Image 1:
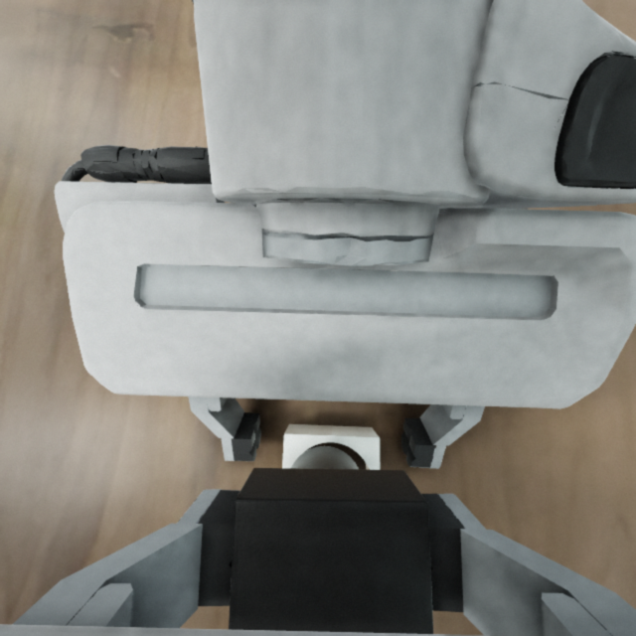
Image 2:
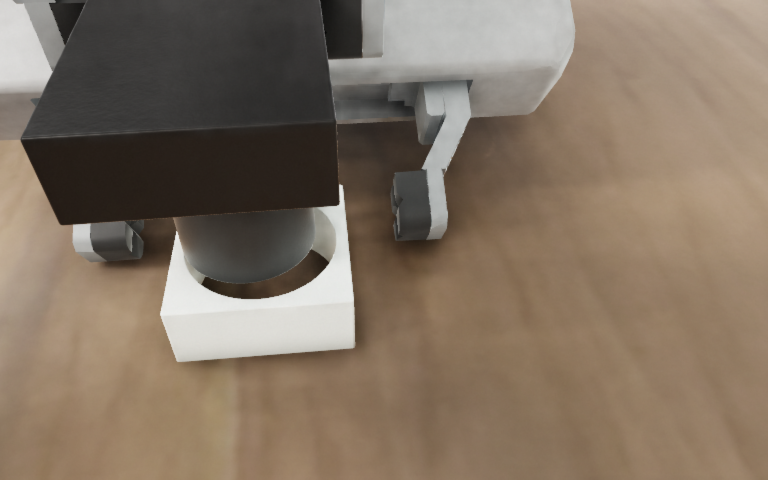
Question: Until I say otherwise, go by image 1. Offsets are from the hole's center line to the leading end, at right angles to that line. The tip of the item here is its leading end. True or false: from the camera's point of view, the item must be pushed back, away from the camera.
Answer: True

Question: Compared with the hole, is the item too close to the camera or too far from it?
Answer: Too close

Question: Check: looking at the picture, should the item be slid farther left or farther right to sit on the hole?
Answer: Farther right
